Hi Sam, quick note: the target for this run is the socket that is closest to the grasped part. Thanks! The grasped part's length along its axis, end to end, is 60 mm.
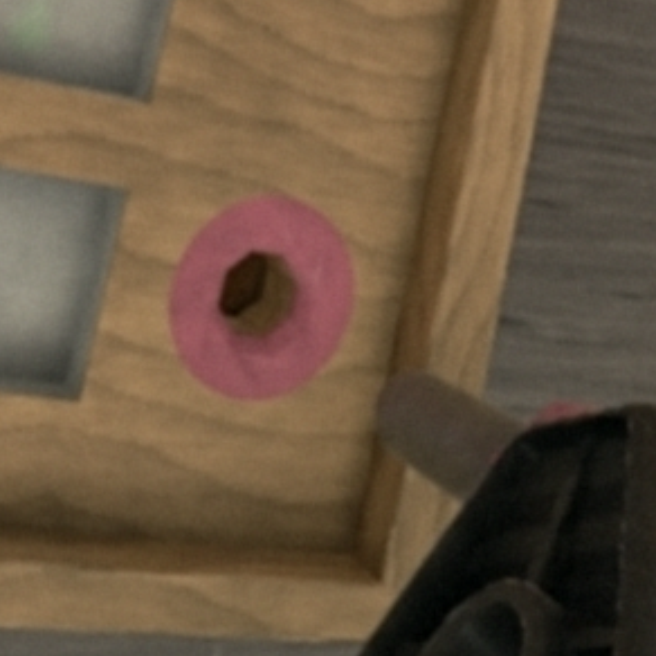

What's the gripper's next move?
Tilt the grasped part's back end 4° to the right and 4° toward the bottom of the picture, pivoting on its leading end. Move the grasped part 2.8 mm to the left and 4.0 mm toward the top of the picture. Then guide it straight in.
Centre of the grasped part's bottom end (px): (397, 404)
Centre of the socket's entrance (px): (264, 297)
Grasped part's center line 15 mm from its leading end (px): (469, 448)

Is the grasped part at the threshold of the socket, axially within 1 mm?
No
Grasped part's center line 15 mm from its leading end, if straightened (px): (480, 459)
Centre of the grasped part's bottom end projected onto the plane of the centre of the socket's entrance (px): (288, 331)
